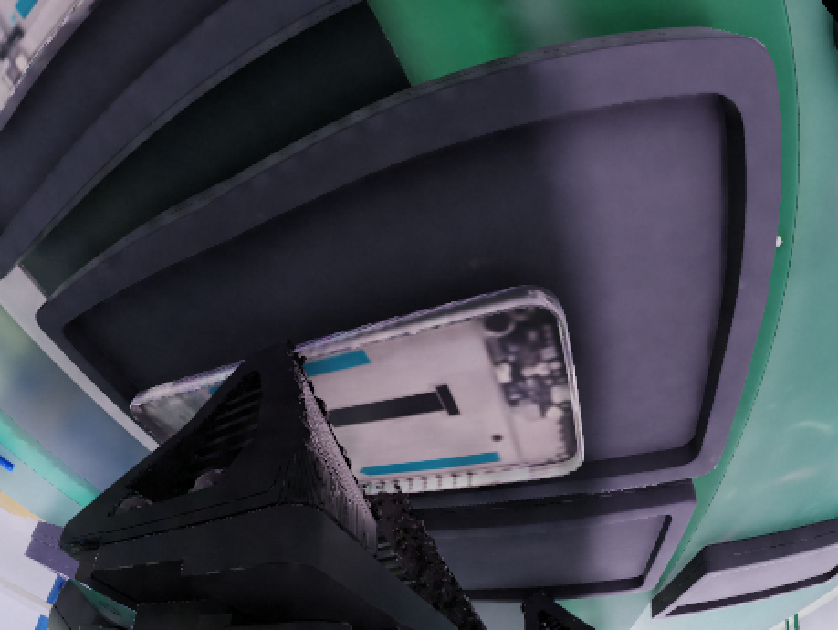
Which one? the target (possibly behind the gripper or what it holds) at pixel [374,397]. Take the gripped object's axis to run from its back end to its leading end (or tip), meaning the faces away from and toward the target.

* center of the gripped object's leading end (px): [333, 424]
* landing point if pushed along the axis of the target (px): [334, 420]
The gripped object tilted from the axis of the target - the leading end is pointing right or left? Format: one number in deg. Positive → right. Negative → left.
1
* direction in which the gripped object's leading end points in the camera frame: [0.23, -0.73, 0.65]
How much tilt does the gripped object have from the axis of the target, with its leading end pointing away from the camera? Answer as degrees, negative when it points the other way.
1
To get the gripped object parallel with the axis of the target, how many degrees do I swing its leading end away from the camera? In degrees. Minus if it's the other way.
-1
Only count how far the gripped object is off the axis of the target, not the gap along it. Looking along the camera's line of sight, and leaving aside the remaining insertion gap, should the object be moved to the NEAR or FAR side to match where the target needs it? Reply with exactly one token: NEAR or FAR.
NEAR
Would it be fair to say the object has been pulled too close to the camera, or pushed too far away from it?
pushed
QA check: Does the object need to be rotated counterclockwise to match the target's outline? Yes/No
No
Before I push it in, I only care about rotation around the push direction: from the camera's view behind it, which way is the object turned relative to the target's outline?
Counterclockwise
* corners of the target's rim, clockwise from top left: [55, 329], [740, 88], [696, 463], [239, 500]
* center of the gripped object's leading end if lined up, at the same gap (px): [373, 401]
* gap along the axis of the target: 2 mm
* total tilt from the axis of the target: 1°
